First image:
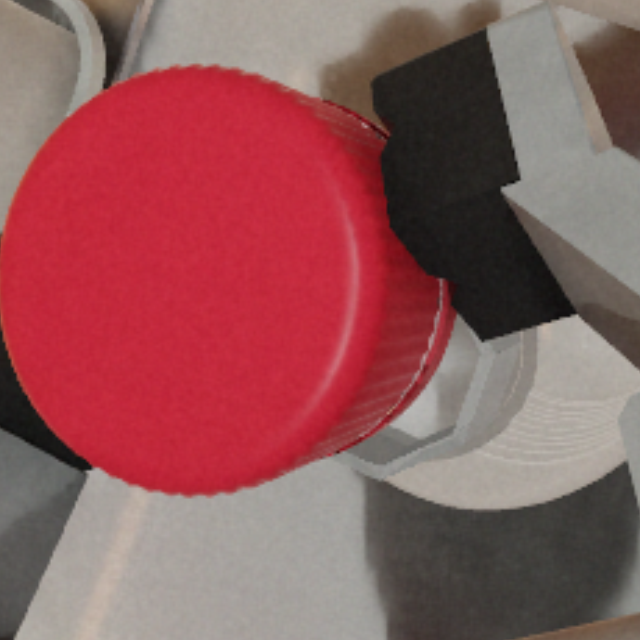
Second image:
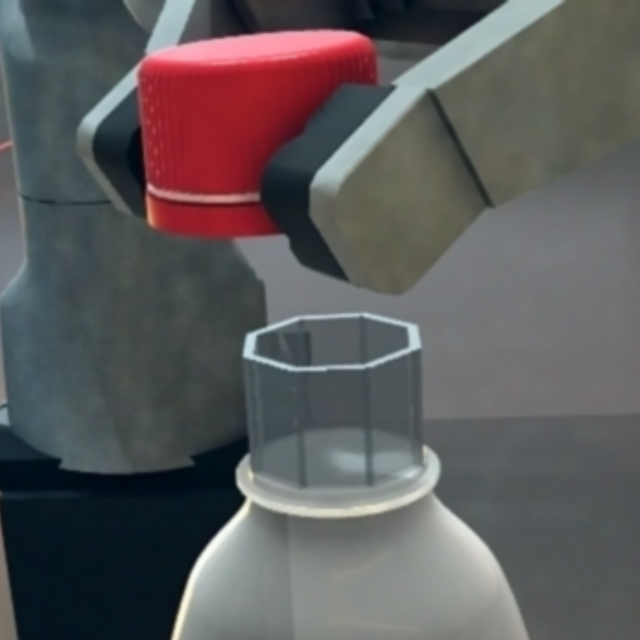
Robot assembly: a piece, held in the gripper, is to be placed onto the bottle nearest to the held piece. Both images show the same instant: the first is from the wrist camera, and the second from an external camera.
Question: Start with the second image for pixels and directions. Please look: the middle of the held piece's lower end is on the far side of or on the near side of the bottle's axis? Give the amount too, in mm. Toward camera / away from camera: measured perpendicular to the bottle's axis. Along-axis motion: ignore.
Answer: near side, 4 mm
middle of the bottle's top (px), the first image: (373, 356)
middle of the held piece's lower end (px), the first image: (286, 277)
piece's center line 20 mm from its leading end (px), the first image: (179, 278)
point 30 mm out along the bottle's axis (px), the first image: (258, 389)
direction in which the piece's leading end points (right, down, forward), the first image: [0.31, 0.04, 0.95]
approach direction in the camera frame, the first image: [0.32, 0.03, 0.95]
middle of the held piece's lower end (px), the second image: (266, 211)
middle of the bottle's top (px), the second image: (331, 340)
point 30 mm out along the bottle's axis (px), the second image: (320, 125)
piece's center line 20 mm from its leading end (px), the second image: (255, 57)
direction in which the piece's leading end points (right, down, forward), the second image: [0.10, 0.92, 0.37]
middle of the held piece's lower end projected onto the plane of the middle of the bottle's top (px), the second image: (275, 353)
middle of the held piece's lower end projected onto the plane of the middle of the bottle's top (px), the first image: (358, 275)
